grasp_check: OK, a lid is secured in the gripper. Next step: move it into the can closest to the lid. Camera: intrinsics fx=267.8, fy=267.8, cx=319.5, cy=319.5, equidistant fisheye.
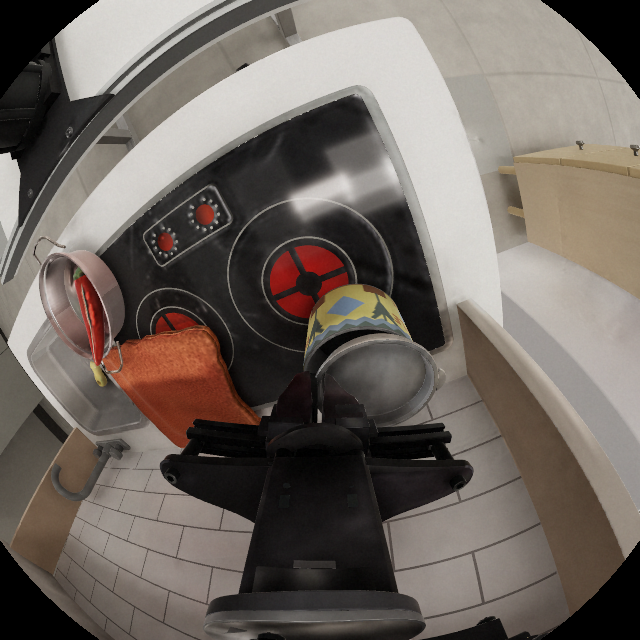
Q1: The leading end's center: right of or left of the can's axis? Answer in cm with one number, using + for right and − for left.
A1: 0.61
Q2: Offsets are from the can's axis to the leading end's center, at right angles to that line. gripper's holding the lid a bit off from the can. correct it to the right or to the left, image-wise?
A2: to the left
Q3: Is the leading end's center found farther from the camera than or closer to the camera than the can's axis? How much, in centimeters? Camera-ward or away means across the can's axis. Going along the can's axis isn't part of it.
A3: farther, 0.23 cm
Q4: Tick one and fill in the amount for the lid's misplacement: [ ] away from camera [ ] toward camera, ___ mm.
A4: Away from camera, 2.3 mm
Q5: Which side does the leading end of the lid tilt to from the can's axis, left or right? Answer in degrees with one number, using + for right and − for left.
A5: -1
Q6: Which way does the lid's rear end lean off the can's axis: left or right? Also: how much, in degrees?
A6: right, 1 degree
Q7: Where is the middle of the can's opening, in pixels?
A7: x=362, y=377
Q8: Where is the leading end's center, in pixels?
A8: x=374, y=379
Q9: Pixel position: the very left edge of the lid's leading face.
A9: x=320, y=388
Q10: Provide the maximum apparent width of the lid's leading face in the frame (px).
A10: 109 px
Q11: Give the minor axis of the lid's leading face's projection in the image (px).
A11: 79 px
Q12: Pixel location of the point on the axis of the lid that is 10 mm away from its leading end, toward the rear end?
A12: x=377, y=392
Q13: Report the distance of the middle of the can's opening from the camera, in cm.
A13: 14.2 cm
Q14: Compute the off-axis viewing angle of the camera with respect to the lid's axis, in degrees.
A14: 44 degrees
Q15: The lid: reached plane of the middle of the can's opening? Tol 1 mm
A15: yes
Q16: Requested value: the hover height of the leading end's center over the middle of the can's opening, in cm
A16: 0.06 cm
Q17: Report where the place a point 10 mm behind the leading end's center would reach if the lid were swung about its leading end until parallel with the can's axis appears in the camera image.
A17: x=377, y=392
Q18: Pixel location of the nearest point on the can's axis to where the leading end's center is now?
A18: x=362, y=378
